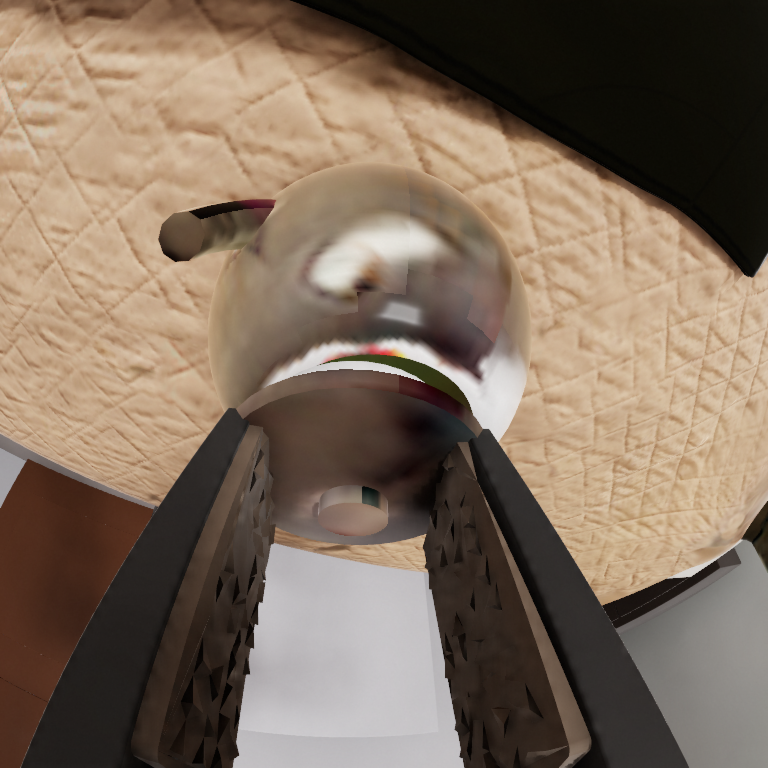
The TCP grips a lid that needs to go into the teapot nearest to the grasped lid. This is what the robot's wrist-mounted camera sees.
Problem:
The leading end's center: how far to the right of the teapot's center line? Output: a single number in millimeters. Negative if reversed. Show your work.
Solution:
Leading end at (355, 437), teapot at (371, 439)
Gap along the axis ≈ 1.6 mm
Pushed straight in, it lands at (355, 431)
Its miss has a component of 15.9 px to the left
Scale that way ≈ 5.28 px/mm
Offset = 15.9 / 5.28 = 3.0 mm
Answer: -3.0
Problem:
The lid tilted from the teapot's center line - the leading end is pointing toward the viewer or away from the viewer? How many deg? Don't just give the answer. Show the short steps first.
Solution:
Leading end at (355, 437)
10 mm back along its center line: (354, 482)
If it were straight, that would be at (354, 481)
The difference has a component of 0.7 px away from the viewer
At about 3.48 px/mm, that's 0.7 / 3.48 = 0.2 mm
Its tail end leans asin(0.2 / 10) = 1° that way, so its leading end points toward the viewer
Answer: Toward, 1 degree
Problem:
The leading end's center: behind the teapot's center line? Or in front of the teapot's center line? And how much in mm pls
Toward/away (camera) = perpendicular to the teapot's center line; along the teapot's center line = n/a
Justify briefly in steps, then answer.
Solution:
Leading end at (355, 437), teapot at (371, 439)
Gap along the axis ≈ 1.6 mm
Pushed straight in, it lands at (355, 431)
Its miss has a component of 7.9 px toward the viewer
Scale that way ≈ 3.58 px/mm
Offset = 7.9 / 3.58 = 2.2 mm
Answer: In front, 2.2 mm
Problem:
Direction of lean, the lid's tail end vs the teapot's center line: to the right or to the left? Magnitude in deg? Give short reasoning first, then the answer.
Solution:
Leading end at (355, 437)
10 mm back along its center line: (354, 482)
If it were straight, that would be at (354, 481)
The difference has a component of 0.9 px to the left
At about 5.99 px/mm, that's 0.9 / 5.99 = 0.2 mm
Its tail end leans asin(0.2 / 10) = 1° that way, so its leading end points to the right
Answer: Left, 1 degree
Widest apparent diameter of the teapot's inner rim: 205 px
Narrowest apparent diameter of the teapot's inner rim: 142 px
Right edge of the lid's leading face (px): (450, 437)
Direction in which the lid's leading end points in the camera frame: [-0.02, -0.65, 0.76]
